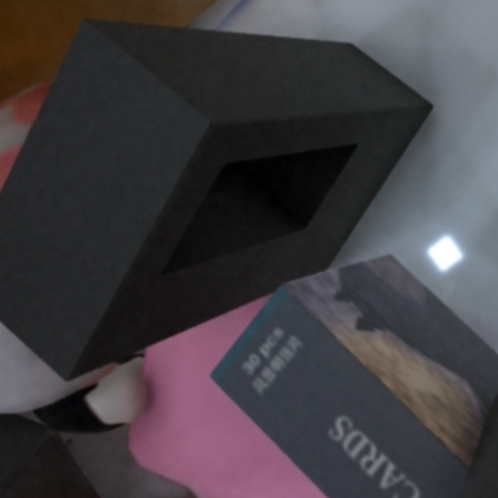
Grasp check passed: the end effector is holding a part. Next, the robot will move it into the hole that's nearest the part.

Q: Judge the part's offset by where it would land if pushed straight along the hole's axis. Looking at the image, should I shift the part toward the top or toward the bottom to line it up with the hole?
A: Shift it toward the top of the image.

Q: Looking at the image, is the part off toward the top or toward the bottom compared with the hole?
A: It's off toward the bottom of the image.

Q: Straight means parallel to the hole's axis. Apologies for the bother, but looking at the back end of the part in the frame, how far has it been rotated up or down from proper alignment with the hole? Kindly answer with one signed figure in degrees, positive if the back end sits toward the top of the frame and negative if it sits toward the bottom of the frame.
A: -4°

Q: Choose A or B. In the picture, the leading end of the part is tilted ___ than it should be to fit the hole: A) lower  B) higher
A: B

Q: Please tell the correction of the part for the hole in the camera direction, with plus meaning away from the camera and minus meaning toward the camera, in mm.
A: +6 mm

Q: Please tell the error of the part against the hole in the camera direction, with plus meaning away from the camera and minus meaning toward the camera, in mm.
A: -6 mm

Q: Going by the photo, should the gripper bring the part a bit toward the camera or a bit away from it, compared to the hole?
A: A bit away from the camera, 6 mm.
